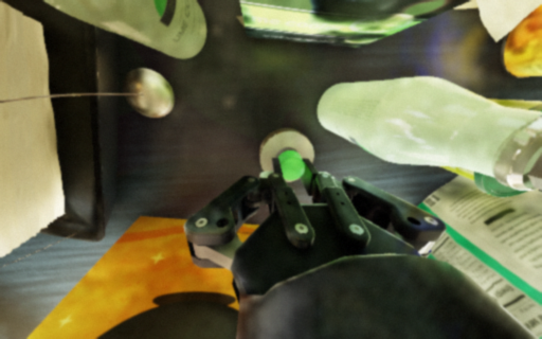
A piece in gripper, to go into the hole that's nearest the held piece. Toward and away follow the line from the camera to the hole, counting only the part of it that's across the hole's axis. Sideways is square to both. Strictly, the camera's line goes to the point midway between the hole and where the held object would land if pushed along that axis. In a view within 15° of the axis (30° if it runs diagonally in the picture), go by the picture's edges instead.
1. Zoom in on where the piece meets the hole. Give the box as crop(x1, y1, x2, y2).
crop(210, 110, 320, 220)
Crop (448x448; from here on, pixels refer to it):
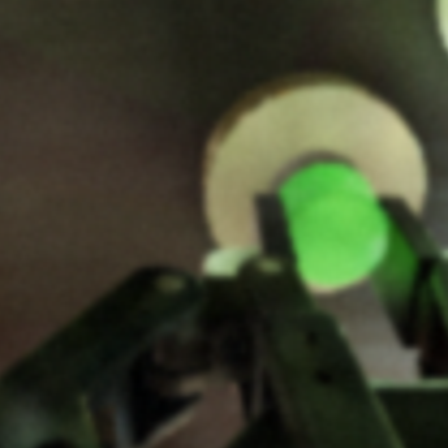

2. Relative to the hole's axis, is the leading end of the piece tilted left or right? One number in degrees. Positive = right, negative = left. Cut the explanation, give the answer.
+2
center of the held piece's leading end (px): [322, 208]
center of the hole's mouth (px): [316, 197]
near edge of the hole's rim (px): [295, 155]
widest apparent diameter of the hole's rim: 99 px
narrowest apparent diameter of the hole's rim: 89 px
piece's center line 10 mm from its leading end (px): [330, 226]
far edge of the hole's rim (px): [335, 236]
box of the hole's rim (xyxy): [267, 149, 364, 241]
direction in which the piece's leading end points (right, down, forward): [-0.08, -0.47, 0.88]

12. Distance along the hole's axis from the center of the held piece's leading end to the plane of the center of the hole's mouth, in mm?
Unclear from this far: roughly 8 to 28 mm. A closer look would help.
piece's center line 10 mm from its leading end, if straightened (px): [330, 224]
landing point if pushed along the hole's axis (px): [314, 192]
